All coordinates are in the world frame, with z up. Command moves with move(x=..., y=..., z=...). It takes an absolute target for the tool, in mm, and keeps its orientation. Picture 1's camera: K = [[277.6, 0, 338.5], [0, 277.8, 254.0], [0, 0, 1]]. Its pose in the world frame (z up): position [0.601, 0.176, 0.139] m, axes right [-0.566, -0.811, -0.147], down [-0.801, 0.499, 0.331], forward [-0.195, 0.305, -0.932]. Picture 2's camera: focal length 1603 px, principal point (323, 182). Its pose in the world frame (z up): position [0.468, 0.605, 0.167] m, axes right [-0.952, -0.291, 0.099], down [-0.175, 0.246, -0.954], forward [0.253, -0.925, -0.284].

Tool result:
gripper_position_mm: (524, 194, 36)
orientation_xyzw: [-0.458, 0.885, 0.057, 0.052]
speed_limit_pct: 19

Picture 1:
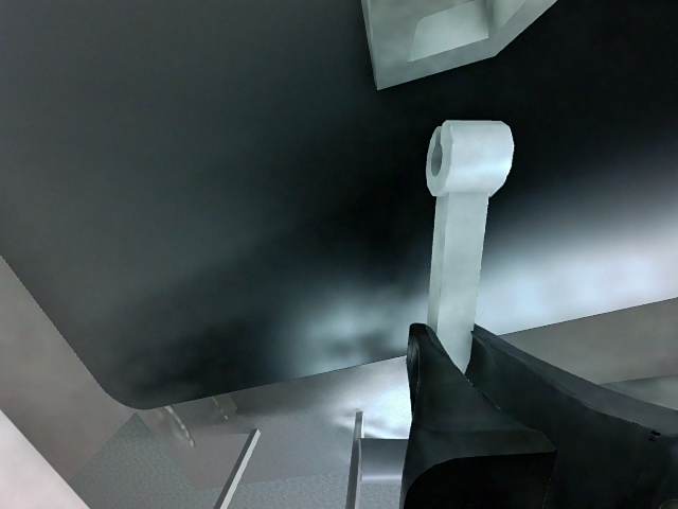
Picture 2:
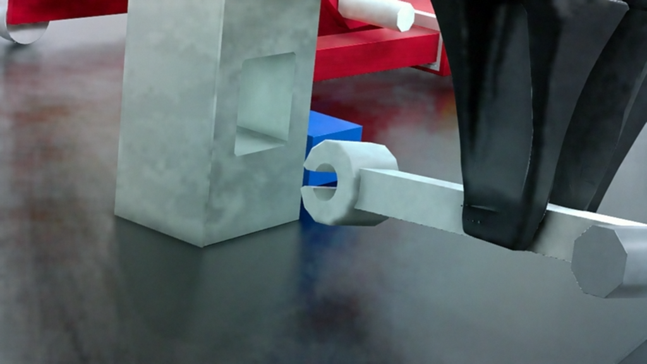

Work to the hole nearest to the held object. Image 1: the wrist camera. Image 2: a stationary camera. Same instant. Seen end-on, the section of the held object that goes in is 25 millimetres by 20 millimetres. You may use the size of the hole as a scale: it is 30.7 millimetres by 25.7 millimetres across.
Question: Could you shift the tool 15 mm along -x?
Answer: move(x=509, y=194, z=36)
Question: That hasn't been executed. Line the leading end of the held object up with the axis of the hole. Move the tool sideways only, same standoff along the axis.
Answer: move(x=526, y=199, z=55)
